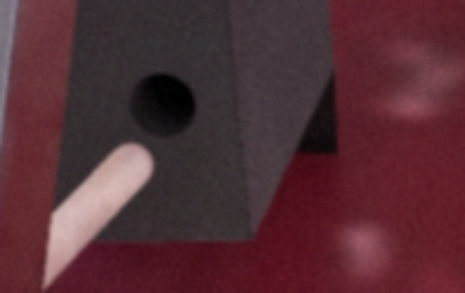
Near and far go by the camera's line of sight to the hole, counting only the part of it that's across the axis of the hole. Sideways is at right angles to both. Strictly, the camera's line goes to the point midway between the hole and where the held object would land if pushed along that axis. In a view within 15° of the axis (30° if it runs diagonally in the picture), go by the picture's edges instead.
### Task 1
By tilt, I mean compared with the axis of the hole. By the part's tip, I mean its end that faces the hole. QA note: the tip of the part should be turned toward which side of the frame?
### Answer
Left

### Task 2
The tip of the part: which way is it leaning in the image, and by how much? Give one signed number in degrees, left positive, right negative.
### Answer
-5°

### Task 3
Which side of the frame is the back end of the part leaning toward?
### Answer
Left

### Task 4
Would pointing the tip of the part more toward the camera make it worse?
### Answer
No

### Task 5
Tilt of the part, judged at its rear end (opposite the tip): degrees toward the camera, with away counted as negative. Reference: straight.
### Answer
6°
